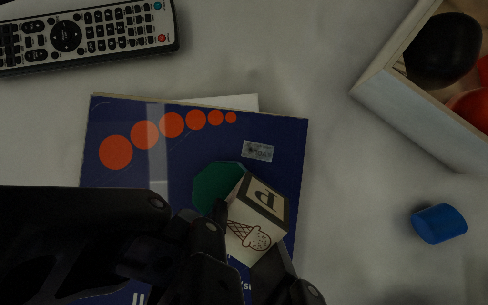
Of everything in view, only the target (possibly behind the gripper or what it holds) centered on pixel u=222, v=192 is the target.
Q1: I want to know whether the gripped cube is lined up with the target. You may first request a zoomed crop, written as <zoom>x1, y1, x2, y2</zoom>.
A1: <zoom>190, 70, 420, 300</zoom>
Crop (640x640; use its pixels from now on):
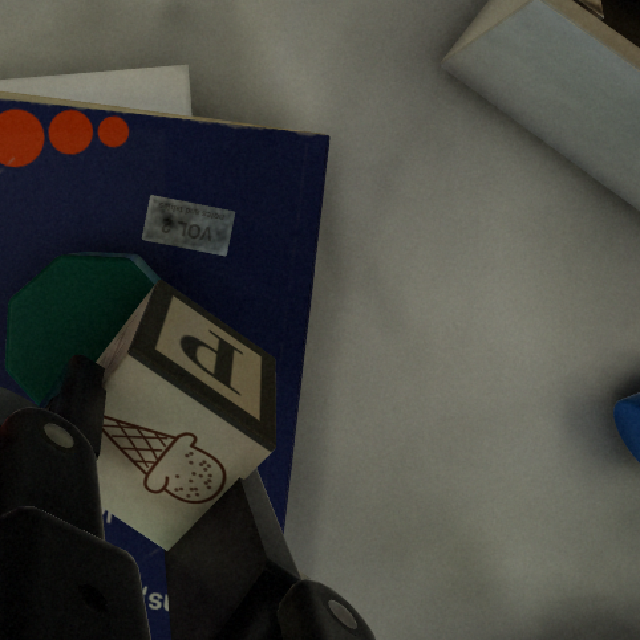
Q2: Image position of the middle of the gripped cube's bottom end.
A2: (175, 369)
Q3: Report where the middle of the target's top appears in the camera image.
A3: (90, 340)
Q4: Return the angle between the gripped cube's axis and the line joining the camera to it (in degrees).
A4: 32°
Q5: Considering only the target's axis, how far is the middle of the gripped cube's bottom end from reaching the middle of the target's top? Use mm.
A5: Unclear when looking along the axis: probably 0 to 12 mm. A side view would settle it.
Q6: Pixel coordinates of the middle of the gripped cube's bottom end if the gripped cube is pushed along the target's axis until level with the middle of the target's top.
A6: (175, 362)
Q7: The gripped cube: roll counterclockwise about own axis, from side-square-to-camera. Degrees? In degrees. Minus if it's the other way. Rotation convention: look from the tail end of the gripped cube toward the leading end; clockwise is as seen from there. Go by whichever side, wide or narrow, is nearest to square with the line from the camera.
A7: -22
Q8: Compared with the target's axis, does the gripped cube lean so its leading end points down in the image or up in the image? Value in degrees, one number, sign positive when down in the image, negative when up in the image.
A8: -21
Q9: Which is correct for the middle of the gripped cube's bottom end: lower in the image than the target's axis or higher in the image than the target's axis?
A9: lower
